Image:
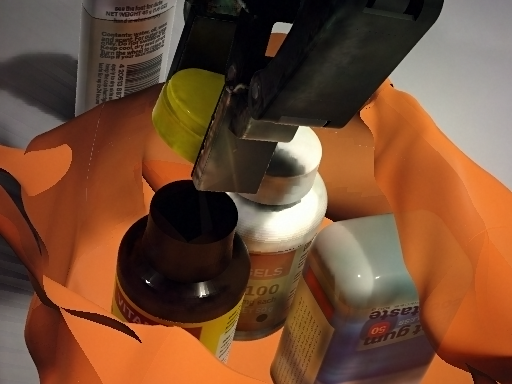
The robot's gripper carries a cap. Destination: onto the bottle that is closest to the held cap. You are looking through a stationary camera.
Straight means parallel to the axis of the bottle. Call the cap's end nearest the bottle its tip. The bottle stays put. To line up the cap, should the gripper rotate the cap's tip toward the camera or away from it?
Rotate the tip 12° away from the camera.
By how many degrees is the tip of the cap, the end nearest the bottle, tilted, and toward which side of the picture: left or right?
16° to the left
